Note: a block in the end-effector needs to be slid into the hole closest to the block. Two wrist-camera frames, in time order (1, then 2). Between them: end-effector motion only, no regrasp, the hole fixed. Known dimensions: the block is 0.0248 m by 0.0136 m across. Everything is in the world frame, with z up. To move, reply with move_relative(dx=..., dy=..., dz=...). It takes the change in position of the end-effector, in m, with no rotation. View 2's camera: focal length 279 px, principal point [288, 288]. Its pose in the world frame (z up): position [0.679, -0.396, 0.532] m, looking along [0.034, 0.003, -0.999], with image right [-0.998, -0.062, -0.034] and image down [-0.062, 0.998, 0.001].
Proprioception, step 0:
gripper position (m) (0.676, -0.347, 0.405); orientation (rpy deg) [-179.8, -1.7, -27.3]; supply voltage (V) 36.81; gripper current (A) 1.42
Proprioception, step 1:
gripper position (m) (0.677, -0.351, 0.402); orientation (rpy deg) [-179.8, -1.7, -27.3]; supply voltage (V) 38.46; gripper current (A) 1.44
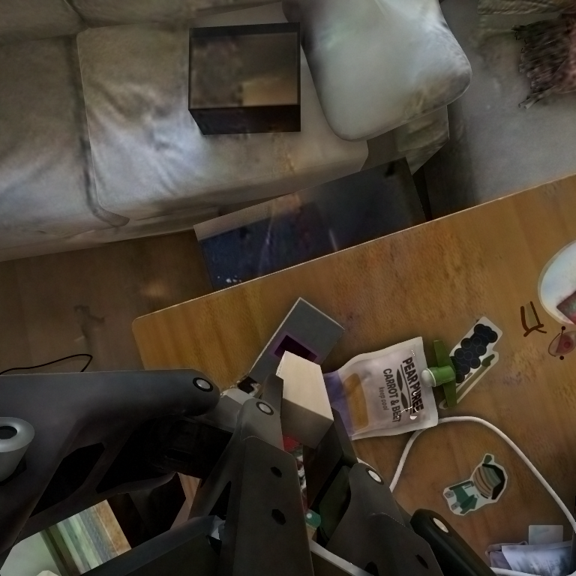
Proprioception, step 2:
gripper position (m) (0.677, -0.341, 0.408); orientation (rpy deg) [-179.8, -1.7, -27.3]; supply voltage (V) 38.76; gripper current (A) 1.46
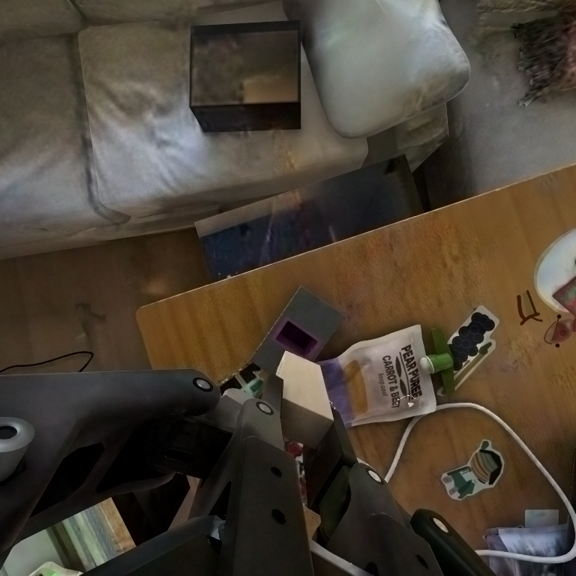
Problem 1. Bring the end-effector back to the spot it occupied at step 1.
move_relative(dx=0.000, dy=-0.010, dz=-0.006)
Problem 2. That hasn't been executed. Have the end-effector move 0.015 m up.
move_relative(dx=0.000, dy=0.000, dz=0.015)
